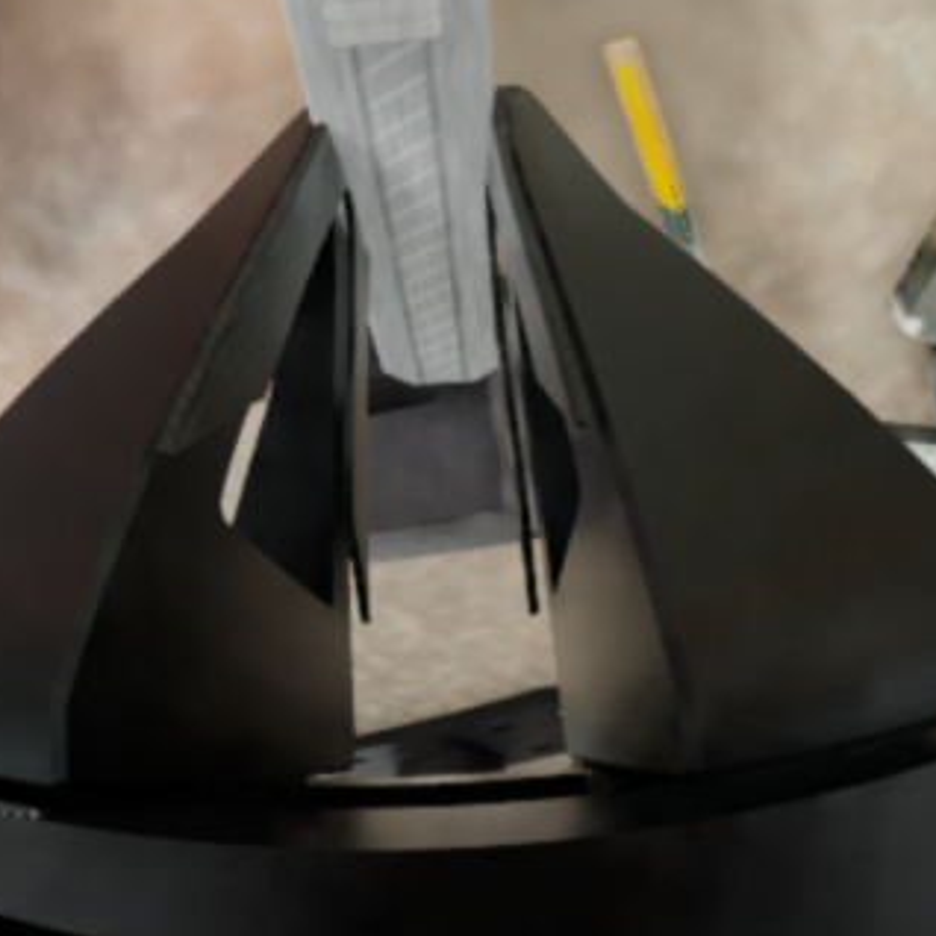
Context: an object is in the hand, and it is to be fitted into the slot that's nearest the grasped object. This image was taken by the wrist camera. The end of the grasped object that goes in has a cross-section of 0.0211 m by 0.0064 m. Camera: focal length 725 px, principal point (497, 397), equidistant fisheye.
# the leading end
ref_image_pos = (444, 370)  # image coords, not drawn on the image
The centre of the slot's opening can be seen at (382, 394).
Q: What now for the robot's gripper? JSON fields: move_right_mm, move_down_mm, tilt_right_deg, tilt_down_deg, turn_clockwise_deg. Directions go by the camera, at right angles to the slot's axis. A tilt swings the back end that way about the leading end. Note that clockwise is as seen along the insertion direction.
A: {"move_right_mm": -13.4, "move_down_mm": 2.4, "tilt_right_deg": -13, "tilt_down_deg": 11, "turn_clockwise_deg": -3}
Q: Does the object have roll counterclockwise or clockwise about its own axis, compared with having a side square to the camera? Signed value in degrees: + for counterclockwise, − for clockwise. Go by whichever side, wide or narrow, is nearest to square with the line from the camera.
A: -6
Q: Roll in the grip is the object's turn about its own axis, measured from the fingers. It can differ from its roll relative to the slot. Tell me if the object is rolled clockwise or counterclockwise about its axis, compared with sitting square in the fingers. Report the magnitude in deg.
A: clockwise, 1°
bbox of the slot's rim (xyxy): [328, 363, 439, 424]
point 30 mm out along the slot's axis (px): (308, 334)
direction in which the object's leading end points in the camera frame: [0.02, 0.49, 0.87]
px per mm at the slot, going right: 4.9
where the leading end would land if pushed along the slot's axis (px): (449, 376)
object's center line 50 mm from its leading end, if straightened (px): (319, 233)
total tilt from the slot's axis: 17°
